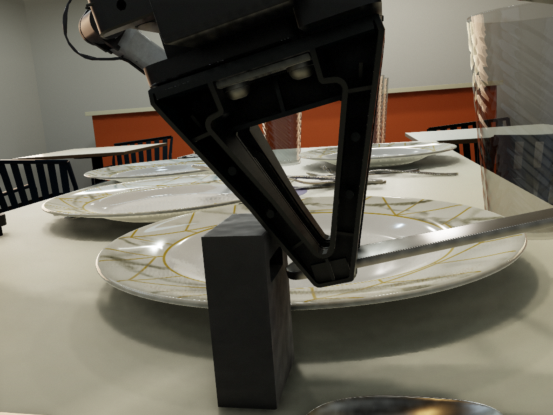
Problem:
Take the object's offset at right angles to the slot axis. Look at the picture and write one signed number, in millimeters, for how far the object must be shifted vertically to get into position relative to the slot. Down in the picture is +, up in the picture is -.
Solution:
-3.1 mm
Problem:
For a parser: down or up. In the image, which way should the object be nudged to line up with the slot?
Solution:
up
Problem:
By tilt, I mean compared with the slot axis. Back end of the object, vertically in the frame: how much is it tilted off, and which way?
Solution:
11°, up
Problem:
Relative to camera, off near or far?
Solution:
Far
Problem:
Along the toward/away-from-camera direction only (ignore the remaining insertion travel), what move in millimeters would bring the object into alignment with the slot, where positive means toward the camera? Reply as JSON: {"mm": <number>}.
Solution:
{"mm": 2.9}
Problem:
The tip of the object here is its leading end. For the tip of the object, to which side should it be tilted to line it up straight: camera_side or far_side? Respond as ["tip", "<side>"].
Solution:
["tip", "camera_side"]
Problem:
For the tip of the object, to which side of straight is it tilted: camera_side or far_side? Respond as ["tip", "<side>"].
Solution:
["tip", "far_side"]
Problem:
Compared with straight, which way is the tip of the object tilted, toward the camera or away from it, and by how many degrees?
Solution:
Away from the camera, 4°
